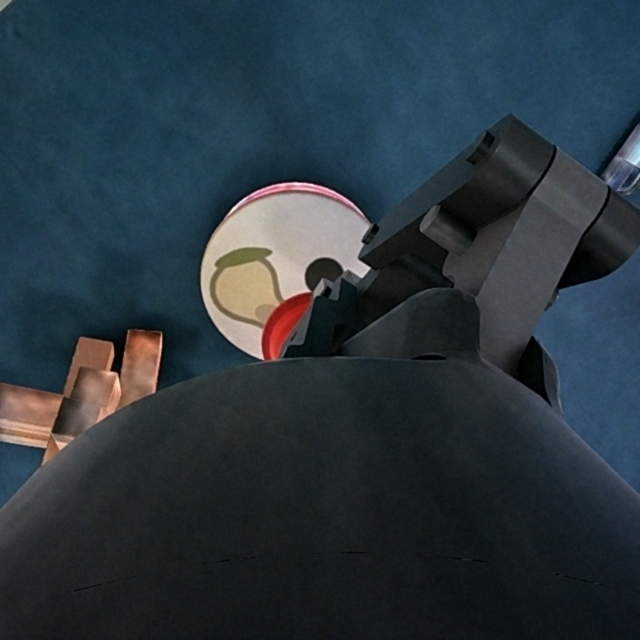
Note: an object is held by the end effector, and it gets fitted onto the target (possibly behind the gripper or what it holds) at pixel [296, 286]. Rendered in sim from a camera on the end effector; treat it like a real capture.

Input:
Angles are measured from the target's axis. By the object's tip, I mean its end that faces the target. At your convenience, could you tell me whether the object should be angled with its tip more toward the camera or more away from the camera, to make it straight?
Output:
Toward
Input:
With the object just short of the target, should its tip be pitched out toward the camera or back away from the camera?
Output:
Out toward the camera
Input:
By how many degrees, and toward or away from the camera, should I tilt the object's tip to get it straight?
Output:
9 degrees, toward the camera.
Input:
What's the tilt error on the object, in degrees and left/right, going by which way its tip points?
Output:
7° left
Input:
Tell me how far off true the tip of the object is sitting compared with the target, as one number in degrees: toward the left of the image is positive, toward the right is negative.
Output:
7°
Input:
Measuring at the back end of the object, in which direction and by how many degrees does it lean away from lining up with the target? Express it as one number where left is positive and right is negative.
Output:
-7°
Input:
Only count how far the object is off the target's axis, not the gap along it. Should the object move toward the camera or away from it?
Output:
toward
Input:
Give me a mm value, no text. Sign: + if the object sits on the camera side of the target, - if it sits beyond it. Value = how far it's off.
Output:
-3.6
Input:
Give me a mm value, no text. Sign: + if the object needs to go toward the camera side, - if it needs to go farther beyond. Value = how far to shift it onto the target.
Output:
3.6
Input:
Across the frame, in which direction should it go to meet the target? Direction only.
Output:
left
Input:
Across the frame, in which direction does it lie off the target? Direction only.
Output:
right
